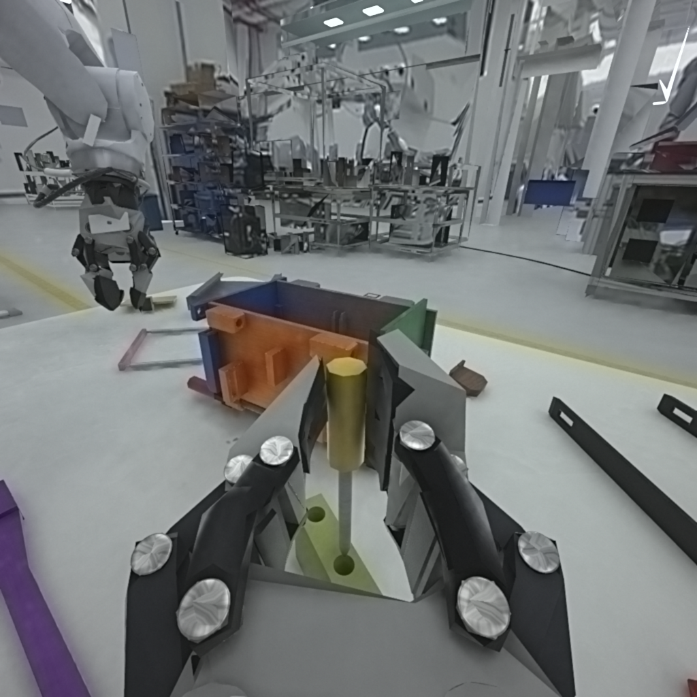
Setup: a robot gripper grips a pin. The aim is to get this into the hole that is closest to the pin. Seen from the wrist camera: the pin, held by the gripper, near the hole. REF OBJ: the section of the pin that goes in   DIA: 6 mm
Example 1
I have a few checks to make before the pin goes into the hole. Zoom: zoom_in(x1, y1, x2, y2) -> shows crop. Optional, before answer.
zoom_in(310, 500, 410, 600)
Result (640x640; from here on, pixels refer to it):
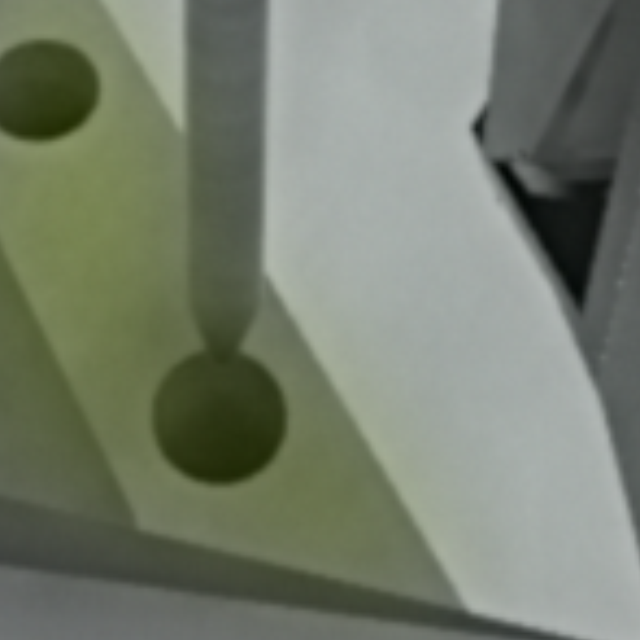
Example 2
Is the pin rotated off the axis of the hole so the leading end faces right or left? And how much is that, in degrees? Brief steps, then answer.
Leading end at (223, 354)
30 mm back along its center line: (225, 71)
If it were straight, that would be at (232, 77)
The difference has a component of 7.0 px left
At about 14.19 px/mm, that's 7.0 / 14.19 = 0.5 mm
Its top leans asin(0.5 / 30) = 1° that way, so its leading end points right
Answer: Right, 1°
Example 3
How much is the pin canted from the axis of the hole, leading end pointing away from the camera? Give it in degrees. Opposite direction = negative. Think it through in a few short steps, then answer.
If it were straight, the pin would be seen about 34° from end-on
It's seen about 35° from end-on
Its top leans 35 - 34 = 1° away from the camera, so its leading end points towards the camera
Answer: -1
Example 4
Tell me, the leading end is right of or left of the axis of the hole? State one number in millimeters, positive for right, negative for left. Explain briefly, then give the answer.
Leading end at (223, 354), hole at (219, 415)
Gap along the axis ≈ 1.5 mm
Pushed straight in, it lands at (222, 366)
Its miss has a component of 1.8 px right
Scale that way ≈ 13.21 px/mm
Offset = 1.8 / 13.21 = 0.1 mm
Answer: 0.1
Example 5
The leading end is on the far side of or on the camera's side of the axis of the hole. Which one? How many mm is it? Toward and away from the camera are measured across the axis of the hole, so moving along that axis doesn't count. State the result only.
Far side, 3.7 mm
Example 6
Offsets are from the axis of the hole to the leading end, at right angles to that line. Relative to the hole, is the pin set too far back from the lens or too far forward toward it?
Too far back from the lens, 3.7 mm.
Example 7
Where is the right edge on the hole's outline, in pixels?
(288, 418)
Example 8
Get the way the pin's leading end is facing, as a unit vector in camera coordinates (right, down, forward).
[-0.01, 0.91, 0.42]
